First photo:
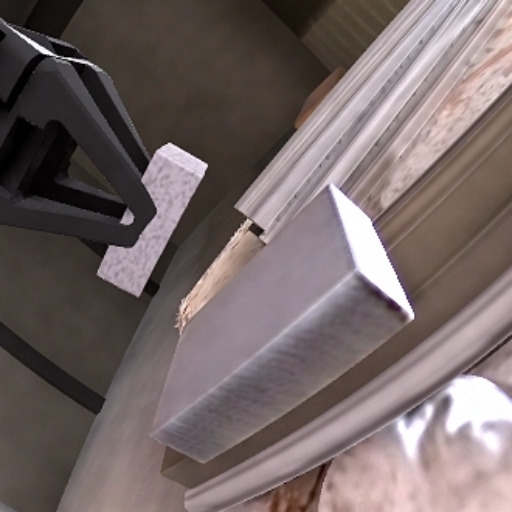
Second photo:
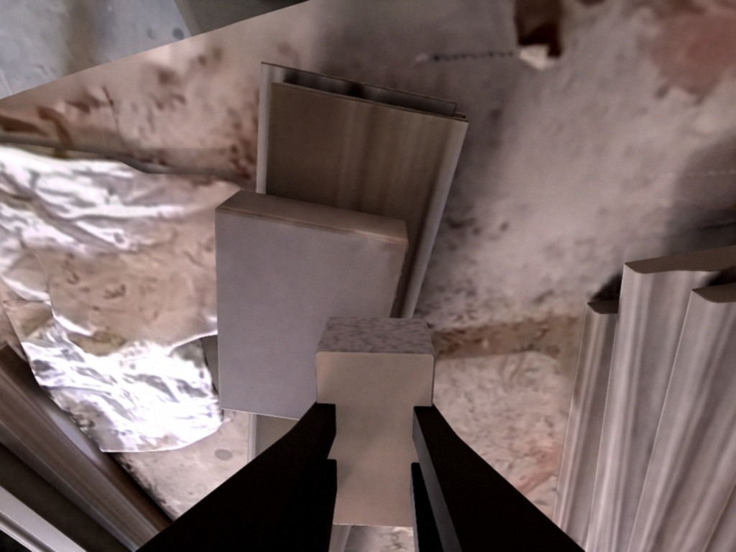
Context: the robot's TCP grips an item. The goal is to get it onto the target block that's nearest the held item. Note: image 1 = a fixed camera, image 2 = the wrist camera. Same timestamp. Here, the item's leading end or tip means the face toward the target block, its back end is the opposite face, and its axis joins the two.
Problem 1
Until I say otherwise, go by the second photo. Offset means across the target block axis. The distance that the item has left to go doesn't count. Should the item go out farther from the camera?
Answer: Yes
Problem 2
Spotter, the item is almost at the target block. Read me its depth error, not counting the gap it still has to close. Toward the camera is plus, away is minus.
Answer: +8.7 mm
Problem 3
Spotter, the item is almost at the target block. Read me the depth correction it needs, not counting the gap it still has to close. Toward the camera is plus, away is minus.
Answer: -8.7 mm
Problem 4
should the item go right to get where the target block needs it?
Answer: no
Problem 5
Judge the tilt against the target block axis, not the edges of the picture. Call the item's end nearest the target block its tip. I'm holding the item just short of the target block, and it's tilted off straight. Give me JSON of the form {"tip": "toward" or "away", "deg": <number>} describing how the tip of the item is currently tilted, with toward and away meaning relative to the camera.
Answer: {"tip": "away", "deg": 10}
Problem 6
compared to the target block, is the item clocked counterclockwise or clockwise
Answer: counterclockwise
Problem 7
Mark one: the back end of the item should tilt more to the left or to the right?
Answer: right
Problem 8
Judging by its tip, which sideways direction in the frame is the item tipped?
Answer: Right
